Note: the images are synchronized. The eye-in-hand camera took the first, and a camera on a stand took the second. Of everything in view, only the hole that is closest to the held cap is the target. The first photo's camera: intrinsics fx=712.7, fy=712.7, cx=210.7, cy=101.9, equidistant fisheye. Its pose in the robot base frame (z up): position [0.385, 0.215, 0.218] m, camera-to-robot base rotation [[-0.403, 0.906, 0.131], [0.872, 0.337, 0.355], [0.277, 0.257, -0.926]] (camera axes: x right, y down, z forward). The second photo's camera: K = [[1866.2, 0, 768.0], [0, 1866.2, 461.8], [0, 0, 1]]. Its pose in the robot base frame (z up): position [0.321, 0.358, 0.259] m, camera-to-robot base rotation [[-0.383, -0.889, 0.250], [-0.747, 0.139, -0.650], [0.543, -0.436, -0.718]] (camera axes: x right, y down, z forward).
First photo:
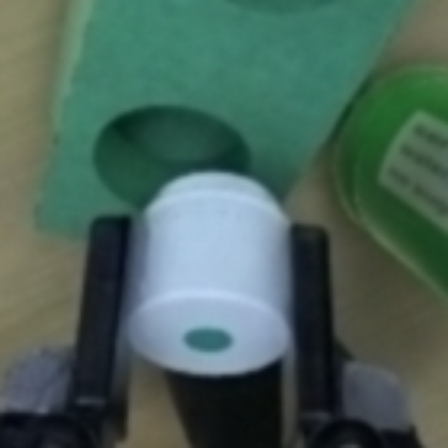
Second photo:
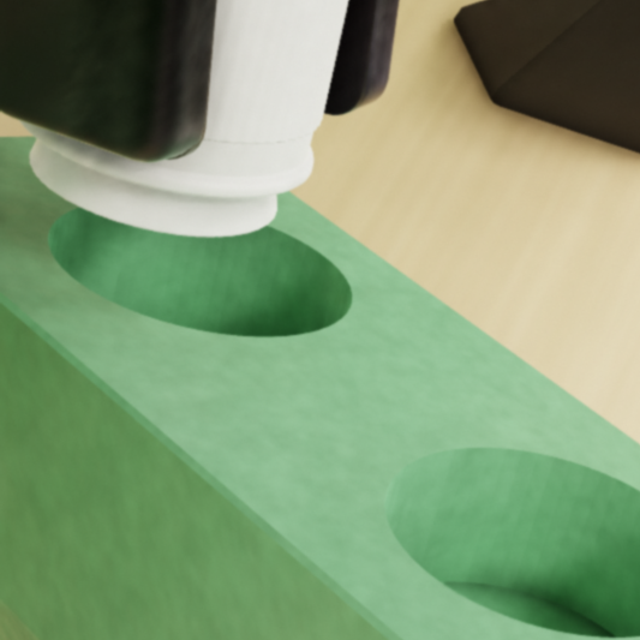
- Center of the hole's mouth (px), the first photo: [172, 165]
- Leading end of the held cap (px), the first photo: [215, 214]
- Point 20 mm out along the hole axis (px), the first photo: [162, 241]
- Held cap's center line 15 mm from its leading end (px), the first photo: [212, 276]
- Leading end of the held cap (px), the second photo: [155, 183]
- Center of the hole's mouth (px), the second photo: [204, 265]
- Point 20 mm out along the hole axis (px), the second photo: [239, 102]
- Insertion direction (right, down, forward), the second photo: [-0.32, 0.85, 0.42]
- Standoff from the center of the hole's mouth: 11 mm
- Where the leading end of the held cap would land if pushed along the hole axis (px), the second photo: [137, 277]
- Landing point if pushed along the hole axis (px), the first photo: [218, 173]
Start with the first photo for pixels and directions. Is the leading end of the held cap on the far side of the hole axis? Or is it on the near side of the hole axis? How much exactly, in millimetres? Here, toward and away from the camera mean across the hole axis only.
1 mm to the far side
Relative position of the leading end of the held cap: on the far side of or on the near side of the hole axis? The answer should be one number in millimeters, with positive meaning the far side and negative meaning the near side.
1
